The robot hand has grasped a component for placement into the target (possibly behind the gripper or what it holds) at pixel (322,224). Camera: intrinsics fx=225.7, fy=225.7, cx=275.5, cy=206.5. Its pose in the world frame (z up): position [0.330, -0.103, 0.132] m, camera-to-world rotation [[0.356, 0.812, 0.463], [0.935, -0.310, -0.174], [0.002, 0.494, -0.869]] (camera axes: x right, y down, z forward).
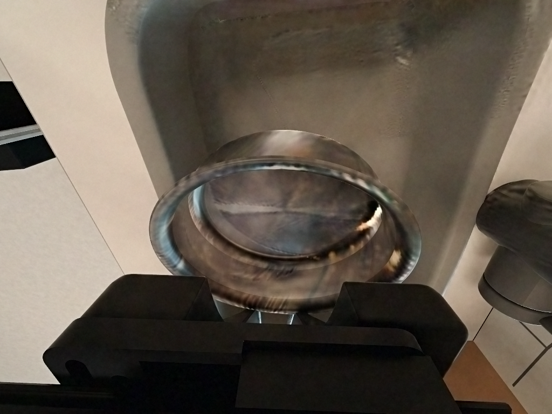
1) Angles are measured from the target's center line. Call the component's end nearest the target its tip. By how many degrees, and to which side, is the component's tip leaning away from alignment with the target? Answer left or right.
9 degrees, right

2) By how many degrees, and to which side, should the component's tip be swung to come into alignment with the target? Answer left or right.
9 degrees, left

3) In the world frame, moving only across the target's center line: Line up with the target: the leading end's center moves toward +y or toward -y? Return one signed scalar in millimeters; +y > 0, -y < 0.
15

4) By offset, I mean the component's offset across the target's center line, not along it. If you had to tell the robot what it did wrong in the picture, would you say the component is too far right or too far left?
I'd say it's too far left.

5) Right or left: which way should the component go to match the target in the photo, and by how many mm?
Right, 19 mm

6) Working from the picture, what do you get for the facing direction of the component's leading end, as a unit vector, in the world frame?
[-0.21, 0.18, -0.96]

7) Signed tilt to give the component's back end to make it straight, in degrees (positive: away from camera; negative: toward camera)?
-14°

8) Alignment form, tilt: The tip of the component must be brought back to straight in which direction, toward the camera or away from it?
The tip must be brought back 14° away from the camera.

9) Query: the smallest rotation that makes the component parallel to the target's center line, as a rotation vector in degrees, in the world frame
[-10, -12, 0]

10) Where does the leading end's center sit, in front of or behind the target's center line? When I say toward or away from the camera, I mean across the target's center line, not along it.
in front

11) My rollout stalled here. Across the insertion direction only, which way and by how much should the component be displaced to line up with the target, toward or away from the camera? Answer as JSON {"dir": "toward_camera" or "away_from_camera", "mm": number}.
{"dir": "away_from_camera", "mm": 25}

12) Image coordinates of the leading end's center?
[283, 210]

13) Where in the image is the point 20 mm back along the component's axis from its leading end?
[280, 244]

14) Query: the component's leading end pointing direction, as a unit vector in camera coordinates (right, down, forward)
[0.09, -0.70, 0.71]

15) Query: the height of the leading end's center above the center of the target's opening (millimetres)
16 mm

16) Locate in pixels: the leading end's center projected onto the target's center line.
[328, 242]

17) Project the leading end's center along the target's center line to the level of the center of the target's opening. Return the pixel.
[282, 195]

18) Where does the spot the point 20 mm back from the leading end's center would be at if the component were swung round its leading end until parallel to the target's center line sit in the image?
[285, 235]
